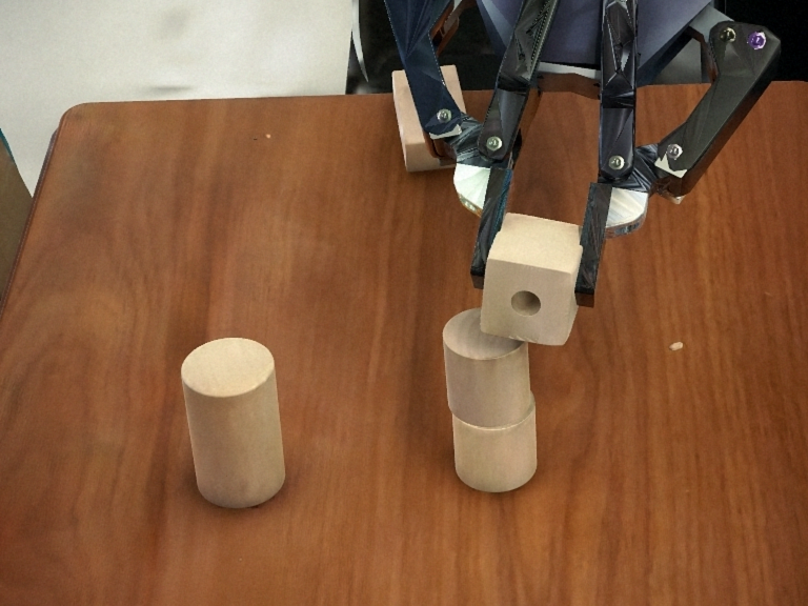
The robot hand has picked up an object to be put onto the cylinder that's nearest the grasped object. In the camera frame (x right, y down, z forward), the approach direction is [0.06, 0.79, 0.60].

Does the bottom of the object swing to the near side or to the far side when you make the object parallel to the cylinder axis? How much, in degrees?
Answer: far side, 1°

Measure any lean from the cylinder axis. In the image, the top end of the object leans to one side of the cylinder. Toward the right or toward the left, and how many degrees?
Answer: Toward the right, 6°

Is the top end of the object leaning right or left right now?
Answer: Right

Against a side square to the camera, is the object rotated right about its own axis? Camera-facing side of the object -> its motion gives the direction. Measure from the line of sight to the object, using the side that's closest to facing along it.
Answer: no

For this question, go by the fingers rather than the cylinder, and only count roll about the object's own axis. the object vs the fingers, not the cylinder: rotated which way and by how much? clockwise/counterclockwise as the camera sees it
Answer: clockwise, 3°

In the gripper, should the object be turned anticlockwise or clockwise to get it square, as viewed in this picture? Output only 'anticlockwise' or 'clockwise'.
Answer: anticlockwise

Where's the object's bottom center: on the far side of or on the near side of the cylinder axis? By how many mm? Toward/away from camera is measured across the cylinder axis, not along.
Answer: near side, 2.7 mm

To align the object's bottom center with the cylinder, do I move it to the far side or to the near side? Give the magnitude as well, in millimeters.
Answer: far side, 2.7 mm

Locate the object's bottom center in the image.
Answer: x=530, y=317

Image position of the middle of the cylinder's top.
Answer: x=484, y=332

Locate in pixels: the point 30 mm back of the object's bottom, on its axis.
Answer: x=538, y=243

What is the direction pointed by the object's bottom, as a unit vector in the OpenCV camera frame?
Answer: [-0.05, 0.81, 0.59]

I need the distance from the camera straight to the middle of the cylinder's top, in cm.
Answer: 73.7 cm

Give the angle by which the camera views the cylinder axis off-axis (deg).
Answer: 52°

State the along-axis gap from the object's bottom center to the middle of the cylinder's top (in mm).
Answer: 7.7 mm

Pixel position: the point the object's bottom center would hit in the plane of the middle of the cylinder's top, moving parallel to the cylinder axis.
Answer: x=531, y=335

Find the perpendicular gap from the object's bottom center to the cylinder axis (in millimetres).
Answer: 15.8 mm
